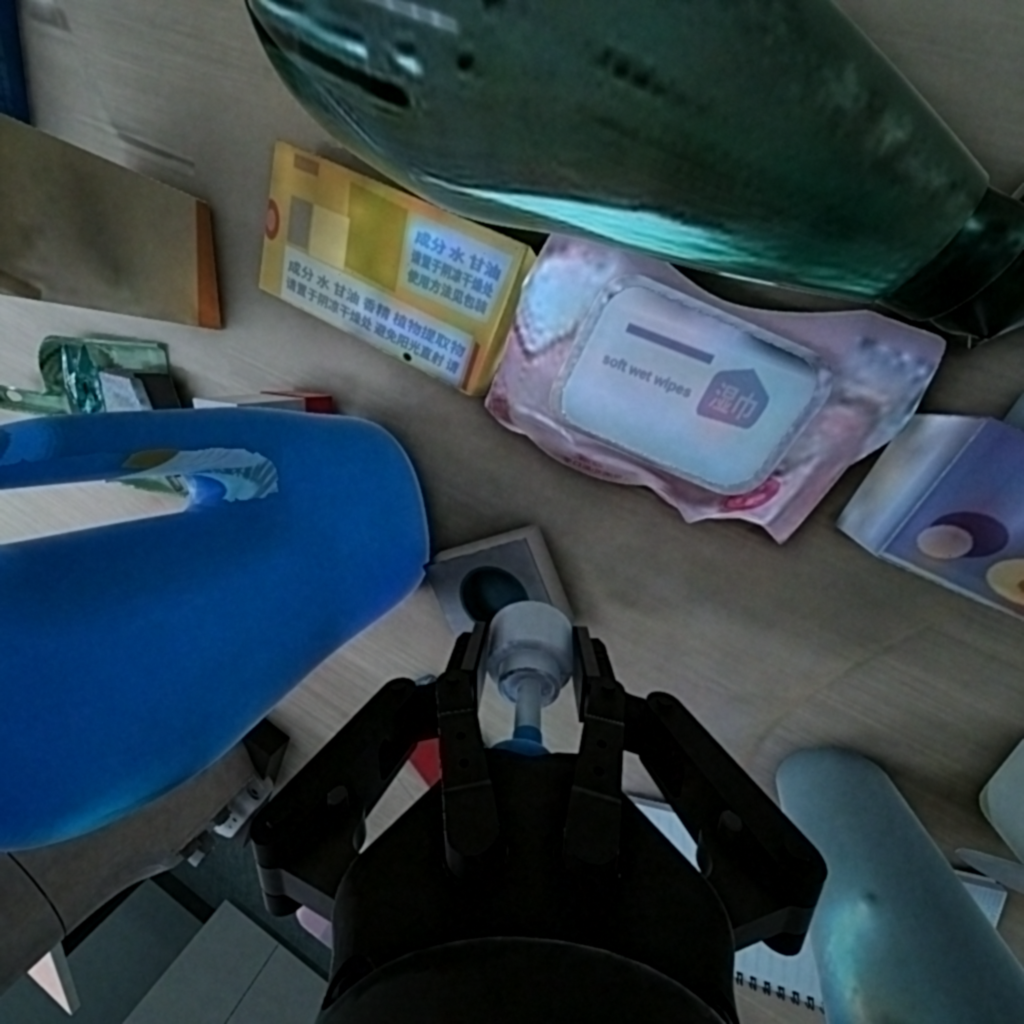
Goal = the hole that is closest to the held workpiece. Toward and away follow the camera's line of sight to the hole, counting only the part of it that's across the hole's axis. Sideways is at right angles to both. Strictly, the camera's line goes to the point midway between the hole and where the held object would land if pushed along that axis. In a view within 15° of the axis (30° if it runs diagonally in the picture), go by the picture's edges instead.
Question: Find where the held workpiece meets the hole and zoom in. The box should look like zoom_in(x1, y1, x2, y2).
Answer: zoom_in(360, 440, 720, 800)
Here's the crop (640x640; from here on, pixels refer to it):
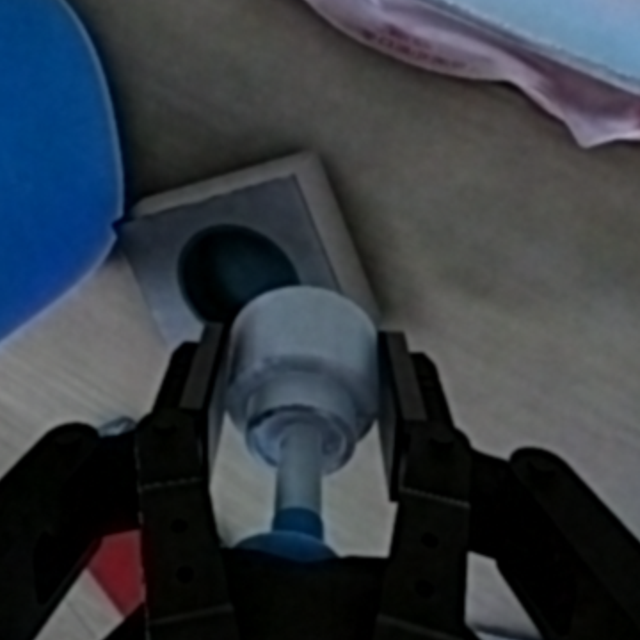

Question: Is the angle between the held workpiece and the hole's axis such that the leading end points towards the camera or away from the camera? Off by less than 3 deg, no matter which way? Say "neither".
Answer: neither

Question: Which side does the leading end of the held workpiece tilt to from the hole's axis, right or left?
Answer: Left

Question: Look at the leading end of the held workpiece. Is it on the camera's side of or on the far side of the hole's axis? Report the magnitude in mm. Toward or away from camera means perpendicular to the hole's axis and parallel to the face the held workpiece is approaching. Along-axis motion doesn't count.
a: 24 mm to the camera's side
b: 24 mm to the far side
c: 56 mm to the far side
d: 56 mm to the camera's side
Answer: a

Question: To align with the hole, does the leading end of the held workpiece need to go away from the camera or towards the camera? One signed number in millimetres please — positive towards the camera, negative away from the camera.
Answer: -24

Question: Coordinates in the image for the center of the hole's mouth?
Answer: [237, 285]

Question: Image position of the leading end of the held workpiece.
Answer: [303, 342]

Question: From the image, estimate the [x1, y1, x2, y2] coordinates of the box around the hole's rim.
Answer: [182, 230, 295, 338]

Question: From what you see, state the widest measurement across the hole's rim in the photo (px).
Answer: 122

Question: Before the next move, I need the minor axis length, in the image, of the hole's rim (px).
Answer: 98

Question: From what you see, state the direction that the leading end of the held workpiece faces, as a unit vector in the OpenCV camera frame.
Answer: [0.06, -0.46, 0.89]

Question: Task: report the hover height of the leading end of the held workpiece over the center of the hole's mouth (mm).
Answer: 36

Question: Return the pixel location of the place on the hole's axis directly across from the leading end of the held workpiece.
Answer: [192, 346]

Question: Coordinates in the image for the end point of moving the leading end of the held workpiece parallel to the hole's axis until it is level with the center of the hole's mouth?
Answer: [335, 278]
